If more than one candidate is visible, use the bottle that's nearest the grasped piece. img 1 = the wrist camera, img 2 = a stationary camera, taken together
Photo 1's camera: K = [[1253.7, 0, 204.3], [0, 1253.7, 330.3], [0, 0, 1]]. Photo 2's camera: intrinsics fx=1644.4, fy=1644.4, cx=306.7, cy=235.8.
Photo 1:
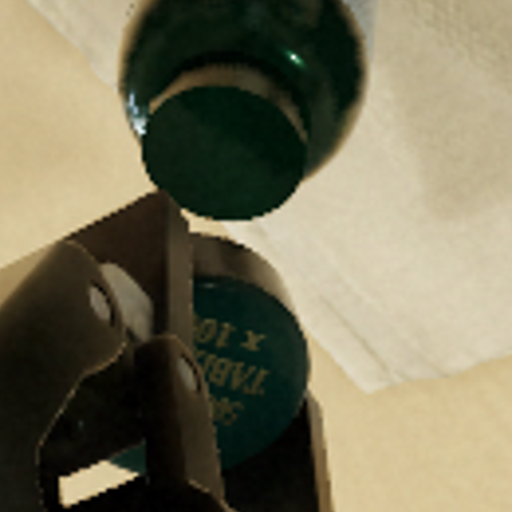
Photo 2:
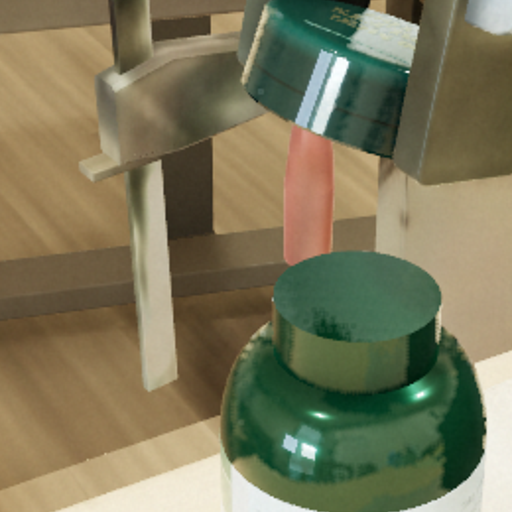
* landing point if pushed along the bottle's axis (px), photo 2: [351, 319]
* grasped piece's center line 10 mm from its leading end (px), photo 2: [376, 60]
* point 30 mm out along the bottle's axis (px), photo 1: [196, 262]
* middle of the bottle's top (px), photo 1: [221, 156]
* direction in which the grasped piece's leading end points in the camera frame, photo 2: [-0.30, 0.90, 0.32]
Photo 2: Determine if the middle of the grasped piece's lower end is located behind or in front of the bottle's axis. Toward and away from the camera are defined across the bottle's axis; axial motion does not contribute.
in front
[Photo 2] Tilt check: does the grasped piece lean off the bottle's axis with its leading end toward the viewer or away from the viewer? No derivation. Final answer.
toward
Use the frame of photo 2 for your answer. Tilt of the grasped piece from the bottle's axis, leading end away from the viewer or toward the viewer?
toward
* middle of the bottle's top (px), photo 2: [357, 294]
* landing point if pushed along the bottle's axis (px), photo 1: [211, 190]
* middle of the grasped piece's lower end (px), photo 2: [357, 117]
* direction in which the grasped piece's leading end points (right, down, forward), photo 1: [-0.15, -0.55, 0.82]
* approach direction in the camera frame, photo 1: [0.15, -0.68, 0.71]
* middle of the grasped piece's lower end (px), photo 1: [176, 335]
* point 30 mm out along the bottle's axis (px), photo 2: [362, 146]
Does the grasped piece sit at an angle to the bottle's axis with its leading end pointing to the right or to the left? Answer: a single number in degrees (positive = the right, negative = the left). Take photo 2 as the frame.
-16
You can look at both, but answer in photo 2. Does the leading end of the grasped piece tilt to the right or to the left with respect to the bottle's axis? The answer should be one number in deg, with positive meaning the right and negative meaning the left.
-16
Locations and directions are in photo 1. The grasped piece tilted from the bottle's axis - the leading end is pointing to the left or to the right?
left
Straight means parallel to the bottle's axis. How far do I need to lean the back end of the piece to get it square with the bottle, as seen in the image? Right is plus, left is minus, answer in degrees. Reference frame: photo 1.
-15°
